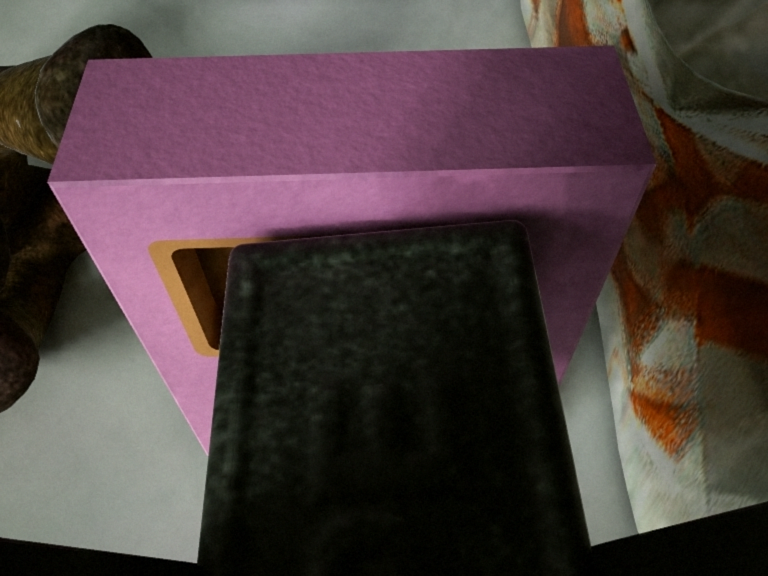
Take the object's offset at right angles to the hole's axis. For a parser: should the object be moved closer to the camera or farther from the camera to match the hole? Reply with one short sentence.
It should be moved farther from the camera.
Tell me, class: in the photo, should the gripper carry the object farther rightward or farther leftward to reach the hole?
It should carry it farther leftward.
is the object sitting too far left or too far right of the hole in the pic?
too far right
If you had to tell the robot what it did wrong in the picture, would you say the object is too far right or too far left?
I'd say it's too far right.
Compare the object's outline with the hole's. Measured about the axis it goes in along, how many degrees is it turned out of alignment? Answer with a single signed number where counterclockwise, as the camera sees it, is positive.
+5 degrees
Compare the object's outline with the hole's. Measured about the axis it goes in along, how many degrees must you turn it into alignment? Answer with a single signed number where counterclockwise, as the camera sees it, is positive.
-5 degrees
